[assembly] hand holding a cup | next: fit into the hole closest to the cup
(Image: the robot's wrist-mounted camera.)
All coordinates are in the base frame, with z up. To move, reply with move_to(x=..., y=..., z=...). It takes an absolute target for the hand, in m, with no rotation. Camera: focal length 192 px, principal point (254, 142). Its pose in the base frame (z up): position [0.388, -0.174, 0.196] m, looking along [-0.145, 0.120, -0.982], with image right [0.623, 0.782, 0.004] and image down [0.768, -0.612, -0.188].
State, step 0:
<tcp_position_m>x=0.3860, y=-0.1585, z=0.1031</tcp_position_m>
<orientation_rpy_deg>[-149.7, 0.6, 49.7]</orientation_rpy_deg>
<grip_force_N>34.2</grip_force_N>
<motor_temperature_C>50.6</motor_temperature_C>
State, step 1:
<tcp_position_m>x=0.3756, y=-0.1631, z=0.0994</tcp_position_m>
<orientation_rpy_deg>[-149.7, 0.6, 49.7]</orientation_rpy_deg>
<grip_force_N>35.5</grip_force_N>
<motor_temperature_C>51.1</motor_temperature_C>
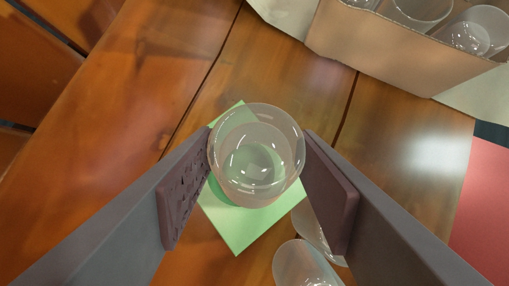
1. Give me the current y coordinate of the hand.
-0.1631 m

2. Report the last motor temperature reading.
51.1 C

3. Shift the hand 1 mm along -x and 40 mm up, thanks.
move_to(x=0.3746, y=-0.1631, z=0.1394)
